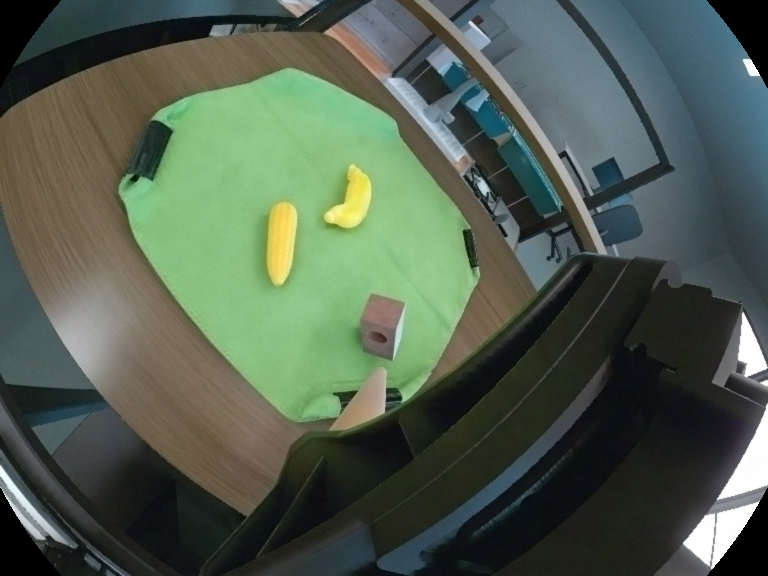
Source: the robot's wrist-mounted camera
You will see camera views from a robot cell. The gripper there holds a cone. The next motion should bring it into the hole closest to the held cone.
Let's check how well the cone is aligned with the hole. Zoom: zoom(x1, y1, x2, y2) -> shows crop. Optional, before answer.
zoom(300, 300, 460, 460)
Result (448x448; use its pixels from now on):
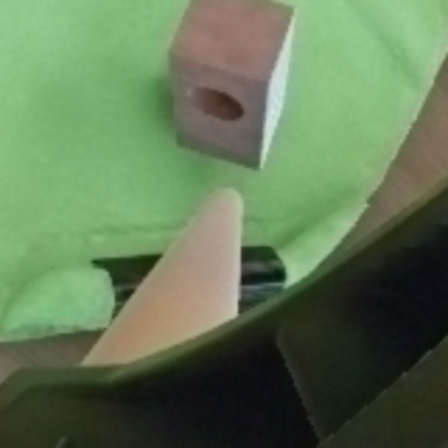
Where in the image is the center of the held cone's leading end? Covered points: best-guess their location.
(229, 191)
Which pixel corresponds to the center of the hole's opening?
(216, 104)
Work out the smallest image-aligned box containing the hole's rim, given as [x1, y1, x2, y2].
[188, 87, 244, 119]
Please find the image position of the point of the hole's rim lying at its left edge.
(188, 93)
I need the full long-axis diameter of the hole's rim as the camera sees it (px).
59 px
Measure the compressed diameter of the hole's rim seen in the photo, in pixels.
26 px
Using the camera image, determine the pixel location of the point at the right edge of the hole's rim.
(243, 114)
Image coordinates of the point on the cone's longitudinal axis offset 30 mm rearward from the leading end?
(180, 322)
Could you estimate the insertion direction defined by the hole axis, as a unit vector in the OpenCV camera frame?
[0.31, -0.75, 0.58]
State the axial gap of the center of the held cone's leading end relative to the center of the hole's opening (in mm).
21 mm
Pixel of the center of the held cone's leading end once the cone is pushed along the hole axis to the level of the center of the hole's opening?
(263, 96)
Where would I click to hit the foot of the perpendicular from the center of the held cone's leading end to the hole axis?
(181, 192)
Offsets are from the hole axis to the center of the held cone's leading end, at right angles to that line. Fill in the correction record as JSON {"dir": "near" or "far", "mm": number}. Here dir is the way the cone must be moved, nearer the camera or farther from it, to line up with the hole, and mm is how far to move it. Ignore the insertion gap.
{"dir": "far", "mm": 10}
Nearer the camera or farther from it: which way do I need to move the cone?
Farther from it.
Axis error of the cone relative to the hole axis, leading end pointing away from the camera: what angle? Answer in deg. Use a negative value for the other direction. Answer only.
17
